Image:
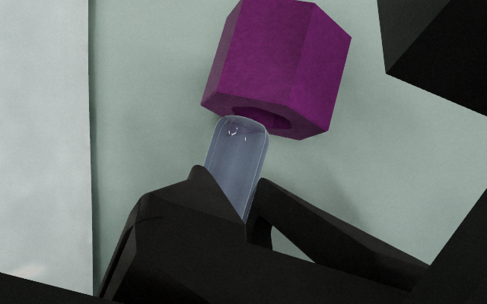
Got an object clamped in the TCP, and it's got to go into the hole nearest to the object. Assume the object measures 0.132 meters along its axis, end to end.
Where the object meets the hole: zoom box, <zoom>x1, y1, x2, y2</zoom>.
<zoom>180, 60, 340, 220</zoom>
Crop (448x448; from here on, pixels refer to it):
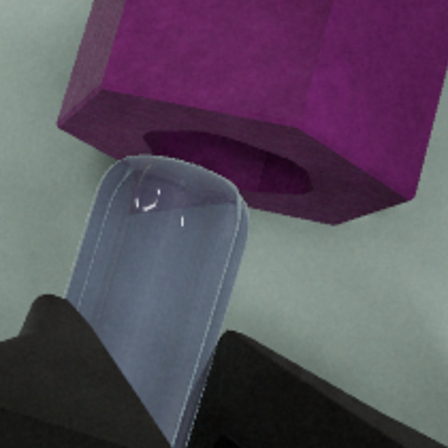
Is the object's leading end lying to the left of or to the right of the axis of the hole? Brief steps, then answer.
Leading end at (186, 168), hole at (228, 163)
Gap along the axis ≈ 1.2 mm
Pushed straight in, it lands at (188, 158)
Its miss has a component of 39.5 px left
Scale that way ≈ 8.54 px/mm
Offset = 39.5 / 8.54 = 4.6 mm
Answer: left
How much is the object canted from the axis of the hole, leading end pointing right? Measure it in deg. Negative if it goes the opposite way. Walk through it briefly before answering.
Leading end at (186, 168)
20 mm back along its center line: (137, 329)
If it were straight, that would be at (140, 329)
The difference has a component of 2.2 px left
At about 8.67 px/mm, that's 2.2 / 8.67 = 0.3 mm
Its rear end leans asin(0.3 / 20) = 1° that way, so its leading end points right
Answer: +1
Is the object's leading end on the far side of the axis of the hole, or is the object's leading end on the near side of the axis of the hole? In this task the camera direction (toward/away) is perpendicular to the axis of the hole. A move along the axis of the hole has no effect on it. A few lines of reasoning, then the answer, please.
Leading end at (186, 168), hole at (228, 163)
Gap along the axis ≈ 1.2 mm
Pushed straight in, it lands at (188, 158)
Its miss has a component of 6.4 px to the far side
Scale that way ≈ 2.22 px/mm
Offset = 6.4 / 2.22 = 2.9 mm
Answer: far side
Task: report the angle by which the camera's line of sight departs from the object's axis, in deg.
76°
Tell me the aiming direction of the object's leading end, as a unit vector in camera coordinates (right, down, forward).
[0.28, -0.94, 0.18]
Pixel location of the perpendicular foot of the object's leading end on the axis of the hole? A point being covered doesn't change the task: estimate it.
(225, 172)
